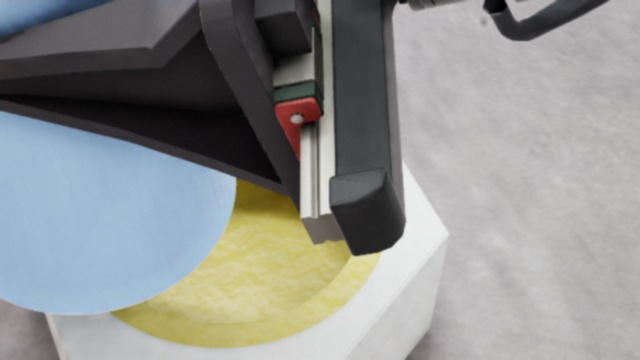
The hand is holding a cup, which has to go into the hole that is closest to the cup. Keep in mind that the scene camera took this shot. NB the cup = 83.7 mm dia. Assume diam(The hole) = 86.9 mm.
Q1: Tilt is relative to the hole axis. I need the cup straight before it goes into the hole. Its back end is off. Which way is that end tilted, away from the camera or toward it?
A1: Toward the camera.

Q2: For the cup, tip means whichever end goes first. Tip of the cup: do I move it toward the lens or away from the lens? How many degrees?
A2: Toward the lens, 3°

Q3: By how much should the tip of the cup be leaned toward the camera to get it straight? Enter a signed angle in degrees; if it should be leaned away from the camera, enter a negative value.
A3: 3°

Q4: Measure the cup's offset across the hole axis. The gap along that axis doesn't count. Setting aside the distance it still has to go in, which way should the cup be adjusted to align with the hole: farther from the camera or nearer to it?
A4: Farther

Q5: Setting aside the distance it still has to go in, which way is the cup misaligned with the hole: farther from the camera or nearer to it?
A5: Nearer

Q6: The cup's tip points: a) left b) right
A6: b

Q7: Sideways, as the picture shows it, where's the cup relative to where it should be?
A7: Too far left

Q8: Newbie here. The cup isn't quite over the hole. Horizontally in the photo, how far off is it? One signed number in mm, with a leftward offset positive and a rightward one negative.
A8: +39.8 mm
